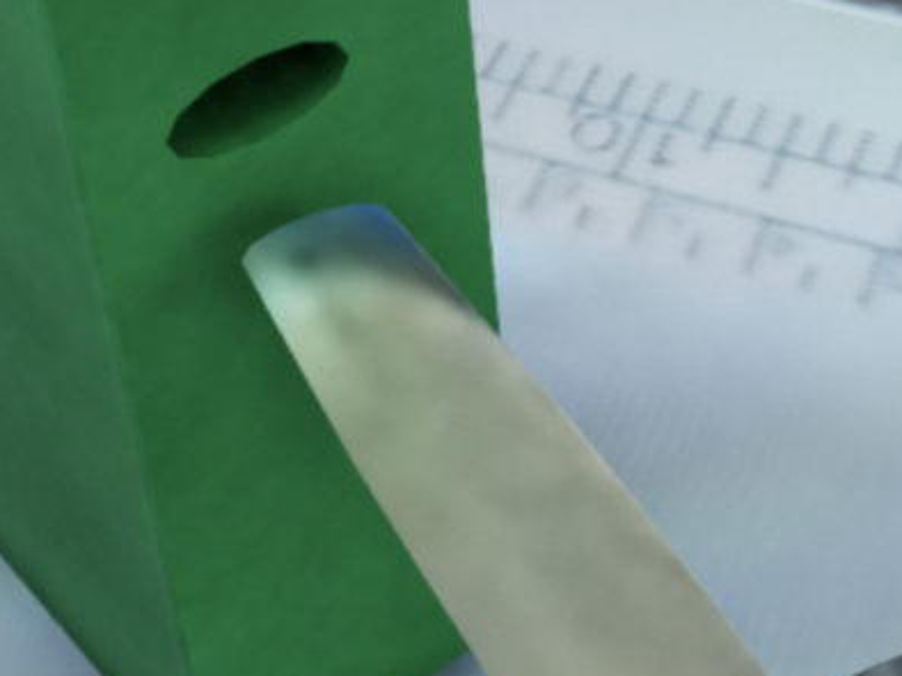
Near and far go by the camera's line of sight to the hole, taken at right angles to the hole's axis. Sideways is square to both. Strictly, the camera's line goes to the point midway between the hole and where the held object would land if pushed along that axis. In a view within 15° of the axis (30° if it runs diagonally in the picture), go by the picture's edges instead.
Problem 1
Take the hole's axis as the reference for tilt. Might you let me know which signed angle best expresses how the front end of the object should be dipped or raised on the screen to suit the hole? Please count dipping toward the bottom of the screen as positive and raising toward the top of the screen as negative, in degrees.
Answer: +10.2°

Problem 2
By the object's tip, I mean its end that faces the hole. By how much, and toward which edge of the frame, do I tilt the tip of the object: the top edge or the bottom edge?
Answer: 10.2° toward the bottom edge

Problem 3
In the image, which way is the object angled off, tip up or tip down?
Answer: Tip up

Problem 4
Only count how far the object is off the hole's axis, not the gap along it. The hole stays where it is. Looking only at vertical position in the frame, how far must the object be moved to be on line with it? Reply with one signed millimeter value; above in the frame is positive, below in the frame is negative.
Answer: +4.0 mm

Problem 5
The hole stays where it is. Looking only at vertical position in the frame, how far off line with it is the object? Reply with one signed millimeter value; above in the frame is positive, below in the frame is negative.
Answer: -4.0 mm

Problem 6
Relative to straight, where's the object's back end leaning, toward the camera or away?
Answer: It's leaning toward the camera.

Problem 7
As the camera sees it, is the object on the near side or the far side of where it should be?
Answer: the far side
